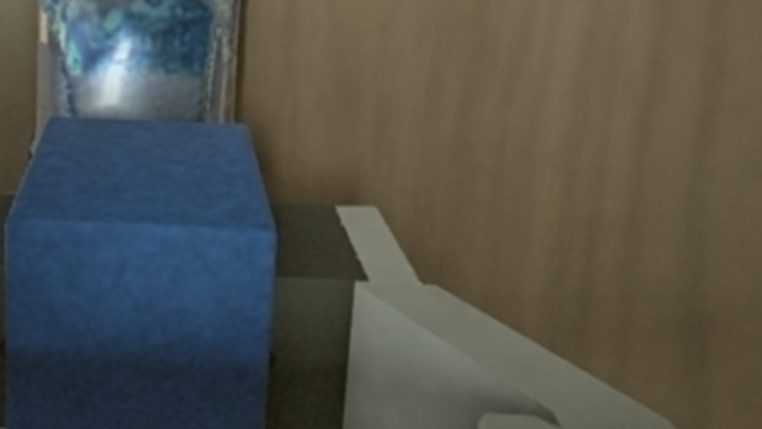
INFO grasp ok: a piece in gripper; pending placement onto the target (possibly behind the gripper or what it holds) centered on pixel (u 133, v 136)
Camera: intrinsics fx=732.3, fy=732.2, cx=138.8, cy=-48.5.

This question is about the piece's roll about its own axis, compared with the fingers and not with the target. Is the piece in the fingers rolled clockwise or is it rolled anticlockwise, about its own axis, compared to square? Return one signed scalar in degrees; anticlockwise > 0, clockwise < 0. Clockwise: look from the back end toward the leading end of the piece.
0
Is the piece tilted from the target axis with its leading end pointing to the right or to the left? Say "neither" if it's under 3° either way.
neither
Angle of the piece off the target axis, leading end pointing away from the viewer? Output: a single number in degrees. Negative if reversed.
2
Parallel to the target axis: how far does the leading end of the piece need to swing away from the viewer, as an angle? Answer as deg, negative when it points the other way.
-2
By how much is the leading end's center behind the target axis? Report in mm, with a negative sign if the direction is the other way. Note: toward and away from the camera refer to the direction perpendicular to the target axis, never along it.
6.0
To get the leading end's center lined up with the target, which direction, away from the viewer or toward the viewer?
toward
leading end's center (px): (143,211)
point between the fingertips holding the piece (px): (142,246)
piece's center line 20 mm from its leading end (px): (138,314)
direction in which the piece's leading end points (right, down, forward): [0.03, -0.17, 0.98]
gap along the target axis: 8.5 mm
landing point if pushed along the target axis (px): (146,177)
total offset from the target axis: 6.4 mm
